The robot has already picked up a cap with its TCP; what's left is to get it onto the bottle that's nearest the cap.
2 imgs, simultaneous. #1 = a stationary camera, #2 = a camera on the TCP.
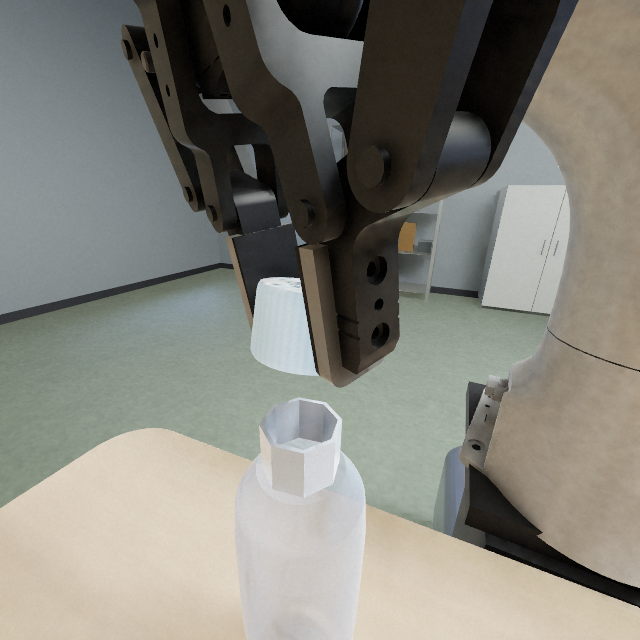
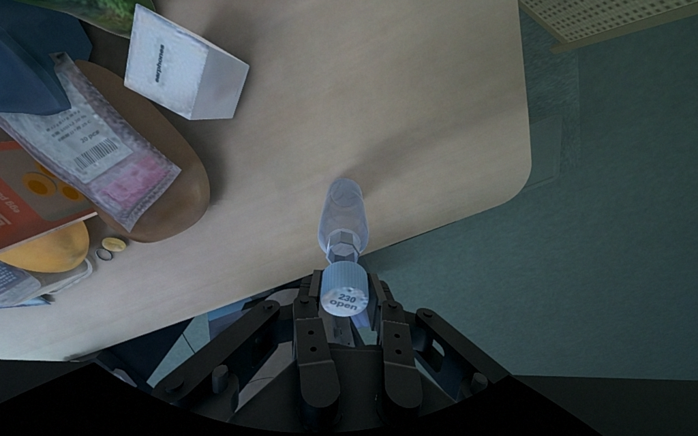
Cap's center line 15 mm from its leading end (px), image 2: (344, 293)
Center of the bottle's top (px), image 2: (342, 255)
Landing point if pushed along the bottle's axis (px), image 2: (344, 258)
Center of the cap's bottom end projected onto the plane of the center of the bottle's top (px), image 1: (303, 416)
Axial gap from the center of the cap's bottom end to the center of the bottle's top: 25.1 mm
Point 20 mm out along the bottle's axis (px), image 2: (342, 270)
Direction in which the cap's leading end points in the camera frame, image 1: [-0.12, 0.96, 0.25]
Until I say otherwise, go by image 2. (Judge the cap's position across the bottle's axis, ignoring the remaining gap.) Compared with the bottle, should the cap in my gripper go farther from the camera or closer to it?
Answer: It should go closer to the camera.
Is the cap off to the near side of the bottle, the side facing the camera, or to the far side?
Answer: far
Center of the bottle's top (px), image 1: (301, 421)
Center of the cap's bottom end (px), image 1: (303, 353)
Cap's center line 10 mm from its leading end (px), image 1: (307, 323)
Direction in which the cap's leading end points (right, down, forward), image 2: [-0.02, -0.54, 0.84]
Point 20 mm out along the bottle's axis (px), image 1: (301, 371)
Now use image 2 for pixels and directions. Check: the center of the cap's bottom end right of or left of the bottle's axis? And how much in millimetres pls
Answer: 1.6 mm right
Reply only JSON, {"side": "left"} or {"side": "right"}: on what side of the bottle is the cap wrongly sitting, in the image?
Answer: {"side": "right"}
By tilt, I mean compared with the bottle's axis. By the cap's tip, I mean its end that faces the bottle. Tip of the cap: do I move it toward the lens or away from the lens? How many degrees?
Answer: Away from the lens, 8.3°
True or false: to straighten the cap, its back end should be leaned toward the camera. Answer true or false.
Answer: true
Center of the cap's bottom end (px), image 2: (344, 277)
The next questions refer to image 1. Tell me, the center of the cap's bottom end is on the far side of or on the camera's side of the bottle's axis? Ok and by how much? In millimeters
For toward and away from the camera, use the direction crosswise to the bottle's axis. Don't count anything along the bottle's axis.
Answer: 2.7 mm to the far side
